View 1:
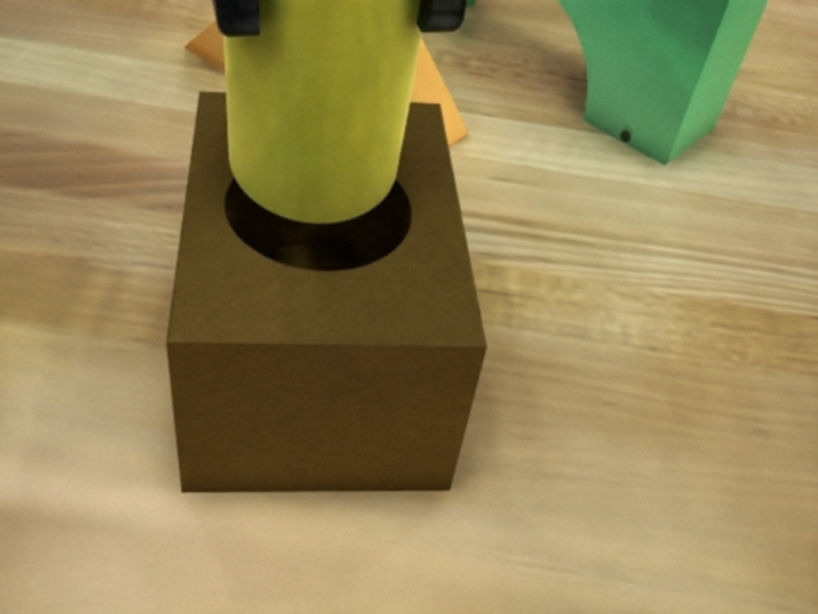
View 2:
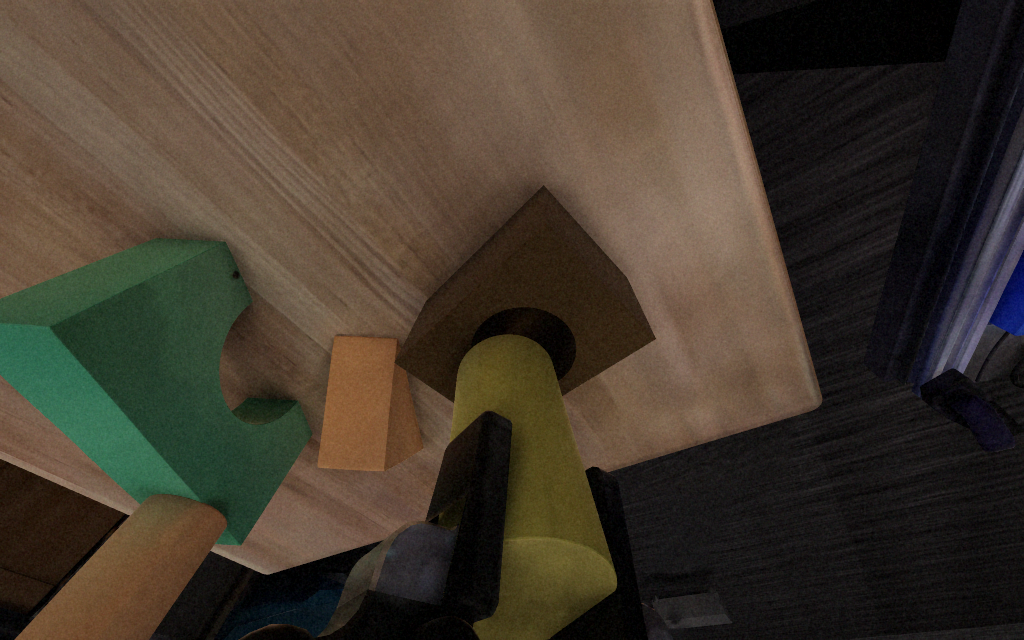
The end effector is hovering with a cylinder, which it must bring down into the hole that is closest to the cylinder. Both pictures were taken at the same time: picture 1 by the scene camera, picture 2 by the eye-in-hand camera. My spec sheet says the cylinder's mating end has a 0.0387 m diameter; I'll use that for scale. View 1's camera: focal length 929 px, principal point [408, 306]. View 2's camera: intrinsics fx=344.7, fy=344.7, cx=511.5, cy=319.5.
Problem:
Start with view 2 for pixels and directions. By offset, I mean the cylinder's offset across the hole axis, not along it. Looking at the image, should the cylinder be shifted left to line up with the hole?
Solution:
No
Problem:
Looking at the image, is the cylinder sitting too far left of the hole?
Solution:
Yes
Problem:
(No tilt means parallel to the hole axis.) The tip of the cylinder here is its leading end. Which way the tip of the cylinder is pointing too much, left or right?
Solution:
It points too much to the left.
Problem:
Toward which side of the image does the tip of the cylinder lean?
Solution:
Left
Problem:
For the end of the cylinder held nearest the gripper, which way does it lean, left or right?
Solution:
right
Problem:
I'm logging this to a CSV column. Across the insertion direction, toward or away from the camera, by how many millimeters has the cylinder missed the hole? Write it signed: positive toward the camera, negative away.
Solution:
-9
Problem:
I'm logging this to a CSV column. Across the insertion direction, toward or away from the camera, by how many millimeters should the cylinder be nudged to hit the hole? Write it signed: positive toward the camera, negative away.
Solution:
9
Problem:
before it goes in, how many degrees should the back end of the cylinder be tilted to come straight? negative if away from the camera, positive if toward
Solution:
-9°
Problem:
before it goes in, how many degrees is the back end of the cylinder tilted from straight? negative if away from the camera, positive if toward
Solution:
+9°
